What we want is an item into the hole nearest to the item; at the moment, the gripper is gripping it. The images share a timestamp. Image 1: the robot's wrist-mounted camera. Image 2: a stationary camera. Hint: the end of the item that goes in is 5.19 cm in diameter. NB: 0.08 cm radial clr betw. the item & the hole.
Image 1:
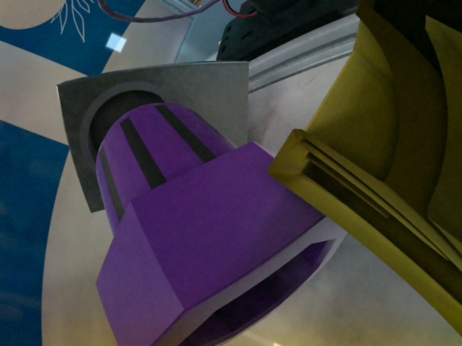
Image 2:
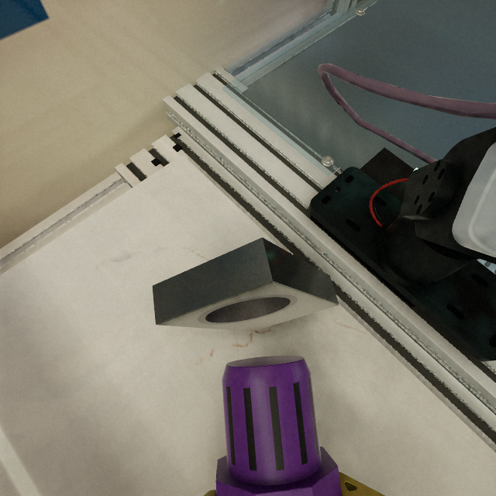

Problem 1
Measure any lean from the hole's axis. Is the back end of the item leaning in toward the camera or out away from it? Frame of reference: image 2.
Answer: away

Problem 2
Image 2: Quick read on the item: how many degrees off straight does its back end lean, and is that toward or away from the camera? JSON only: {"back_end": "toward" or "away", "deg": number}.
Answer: {"back_end": "away", "deg": 10}

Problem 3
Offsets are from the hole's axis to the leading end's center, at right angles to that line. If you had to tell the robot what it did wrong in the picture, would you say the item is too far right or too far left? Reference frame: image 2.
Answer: I'd say it's too far right.

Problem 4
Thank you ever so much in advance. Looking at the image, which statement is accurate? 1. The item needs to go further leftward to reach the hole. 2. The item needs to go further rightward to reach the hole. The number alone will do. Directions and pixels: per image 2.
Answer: 1

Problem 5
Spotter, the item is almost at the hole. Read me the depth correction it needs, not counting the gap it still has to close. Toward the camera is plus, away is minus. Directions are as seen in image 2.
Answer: +2.6 mm

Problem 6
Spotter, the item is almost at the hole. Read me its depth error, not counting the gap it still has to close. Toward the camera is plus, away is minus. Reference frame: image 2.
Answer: -2.6 mm

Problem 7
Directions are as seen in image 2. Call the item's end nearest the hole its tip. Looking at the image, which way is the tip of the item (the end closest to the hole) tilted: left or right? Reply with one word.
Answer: right

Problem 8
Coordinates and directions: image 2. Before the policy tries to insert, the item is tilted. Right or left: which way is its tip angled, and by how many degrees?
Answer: Right, 7 degrees
